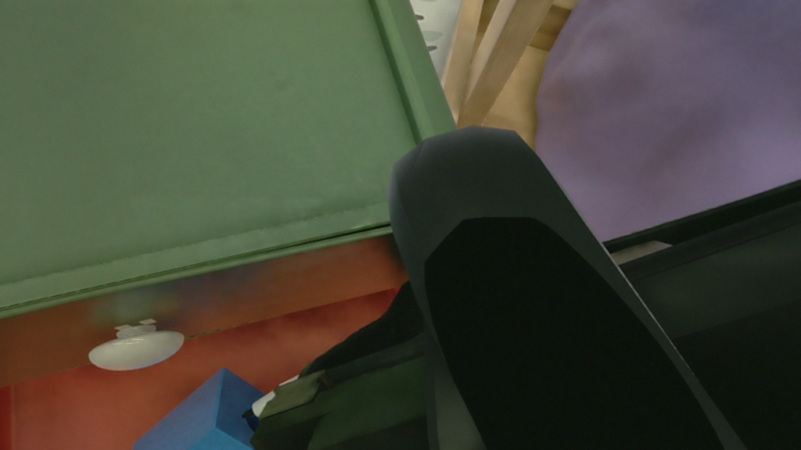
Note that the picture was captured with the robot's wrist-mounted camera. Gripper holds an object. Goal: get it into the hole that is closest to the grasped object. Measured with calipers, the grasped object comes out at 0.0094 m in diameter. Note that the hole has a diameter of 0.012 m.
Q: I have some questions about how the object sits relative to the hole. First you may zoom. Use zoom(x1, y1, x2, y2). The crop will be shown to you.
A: zoom(160, 330, 280, 450)
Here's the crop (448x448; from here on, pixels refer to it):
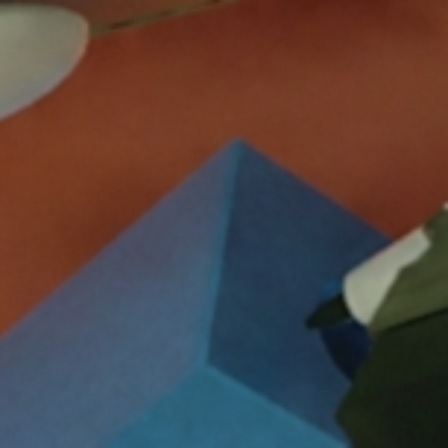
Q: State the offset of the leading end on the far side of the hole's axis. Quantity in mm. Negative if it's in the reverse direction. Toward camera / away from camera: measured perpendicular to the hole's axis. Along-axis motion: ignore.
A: -9.2
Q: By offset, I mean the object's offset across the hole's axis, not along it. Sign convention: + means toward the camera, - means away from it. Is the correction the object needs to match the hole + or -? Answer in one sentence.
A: The correction is -.
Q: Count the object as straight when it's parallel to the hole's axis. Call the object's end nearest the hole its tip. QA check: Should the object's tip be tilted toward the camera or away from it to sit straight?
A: The tip should be tilted 3° away from the camera.
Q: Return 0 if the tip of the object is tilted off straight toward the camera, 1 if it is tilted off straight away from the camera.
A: 0
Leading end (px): x=308, y=324
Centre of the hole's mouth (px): x=369, y=340
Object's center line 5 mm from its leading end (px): x=360, y=298
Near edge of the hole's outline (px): x=337, y=367
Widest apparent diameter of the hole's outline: 138 px
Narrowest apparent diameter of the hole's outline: 79 px
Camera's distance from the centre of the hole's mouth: 17.5 cm
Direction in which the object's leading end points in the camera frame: [-0.88, 0.46, 0.07]
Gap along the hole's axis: 2.2 mm
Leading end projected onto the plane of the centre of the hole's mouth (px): x=288, y=340
